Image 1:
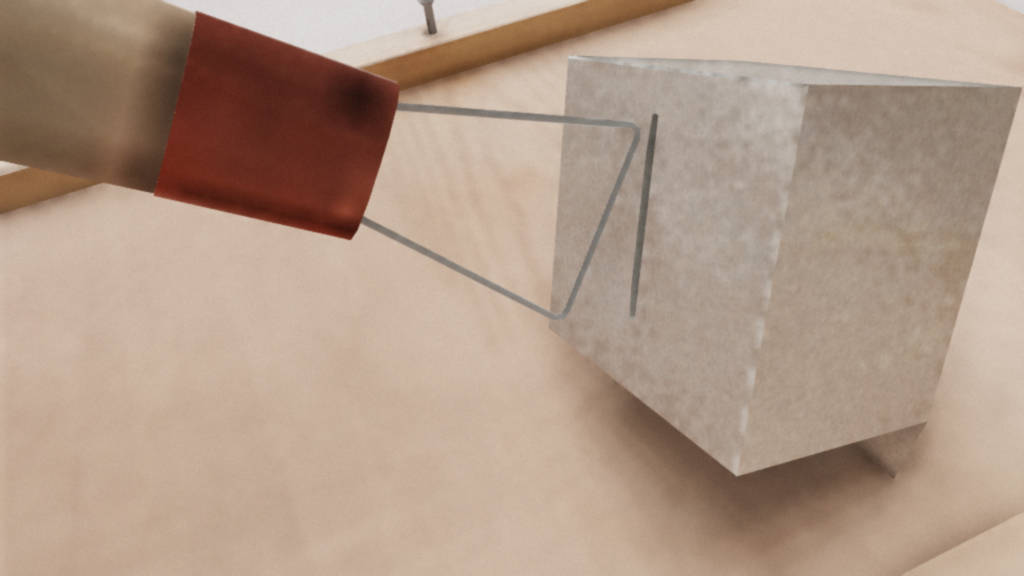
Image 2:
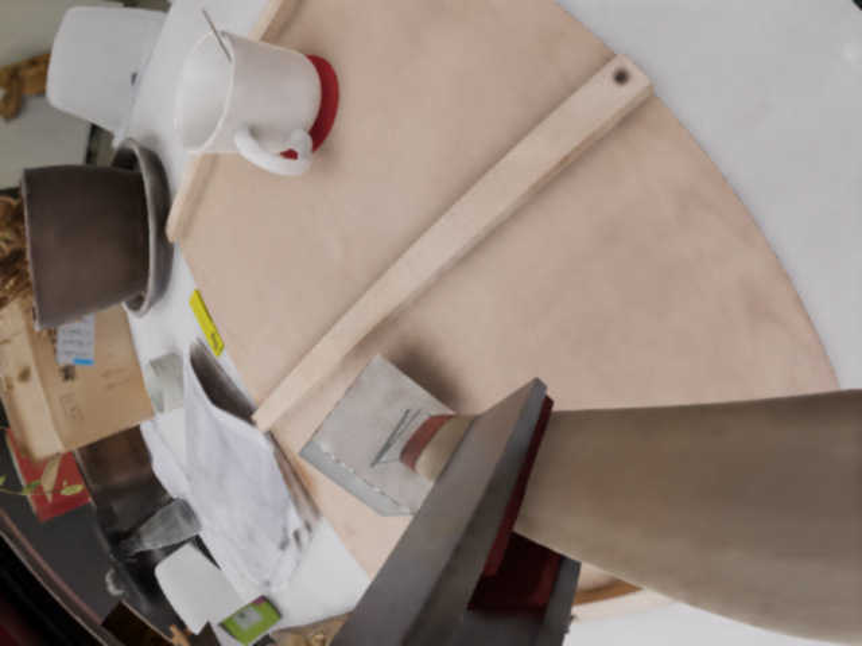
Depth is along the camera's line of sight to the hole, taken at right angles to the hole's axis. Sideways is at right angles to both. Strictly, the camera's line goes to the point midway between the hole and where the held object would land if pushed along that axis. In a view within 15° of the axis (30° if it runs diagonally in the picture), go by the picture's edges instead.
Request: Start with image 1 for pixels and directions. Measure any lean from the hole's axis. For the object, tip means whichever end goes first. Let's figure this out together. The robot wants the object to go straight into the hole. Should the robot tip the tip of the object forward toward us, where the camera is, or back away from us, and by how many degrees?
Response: Forward toward us, 5.7 degrees.
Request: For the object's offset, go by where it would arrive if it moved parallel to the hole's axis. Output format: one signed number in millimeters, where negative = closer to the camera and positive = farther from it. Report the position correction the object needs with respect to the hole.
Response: -2
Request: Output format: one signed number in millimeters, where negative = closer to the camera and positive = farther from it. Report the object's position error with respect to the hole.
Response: 2
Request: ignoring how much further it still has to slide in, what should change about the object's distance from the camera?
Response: make it closer
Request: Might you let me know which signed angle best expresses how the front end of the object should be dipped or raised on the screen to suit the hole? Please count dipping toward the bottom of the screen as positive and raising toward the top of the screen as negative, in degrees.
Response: -17.3°
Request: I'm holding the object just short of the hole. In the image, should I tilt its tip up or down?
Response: Up
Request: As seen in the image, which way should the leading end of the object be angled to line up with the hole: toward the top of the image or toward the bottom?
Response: top
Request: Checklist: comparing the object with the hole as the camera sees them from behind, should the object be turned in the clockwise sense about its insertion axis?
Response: No
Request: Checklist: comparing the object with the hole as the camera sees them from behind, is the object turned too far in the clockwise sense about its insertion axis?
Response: Yes
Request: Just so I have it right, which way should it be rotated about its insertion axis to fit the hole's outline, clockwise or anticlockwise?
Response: Anticlockwise
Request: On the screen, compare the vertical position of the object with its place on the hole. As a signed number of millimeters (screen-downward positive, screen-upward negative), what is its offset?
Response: +1 mm
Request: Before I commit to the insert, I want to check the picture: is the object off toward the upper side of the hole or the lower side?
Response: It's off toward the lower side in the picture.
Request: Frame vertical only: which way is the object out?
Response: Toward the bottom
